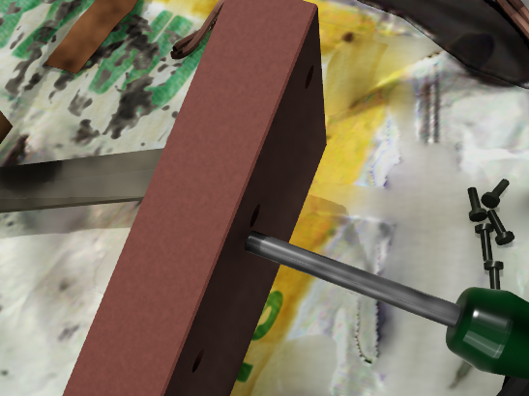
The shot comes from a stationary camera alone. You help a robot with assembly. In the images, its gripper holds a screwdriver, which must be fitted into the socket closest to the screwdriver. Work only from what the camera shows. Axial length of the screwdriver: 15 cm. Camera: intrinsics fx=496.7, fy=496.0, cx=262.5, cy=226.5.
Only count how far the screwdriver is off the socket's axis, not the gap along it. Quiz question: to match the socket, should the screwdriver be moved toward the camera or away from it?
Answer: Away from it

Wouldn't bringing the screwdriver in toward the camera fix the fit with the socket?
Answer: No

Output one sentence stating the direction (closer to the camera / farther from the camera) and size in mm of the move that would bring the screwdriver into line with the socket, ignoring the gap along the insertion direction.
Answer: Move it 5.3 mm farther from the camera.

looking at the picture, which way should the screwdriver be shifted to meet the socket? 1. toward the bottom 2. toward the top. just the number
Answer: 2

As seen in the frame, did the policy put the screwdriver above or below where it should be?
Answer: Below
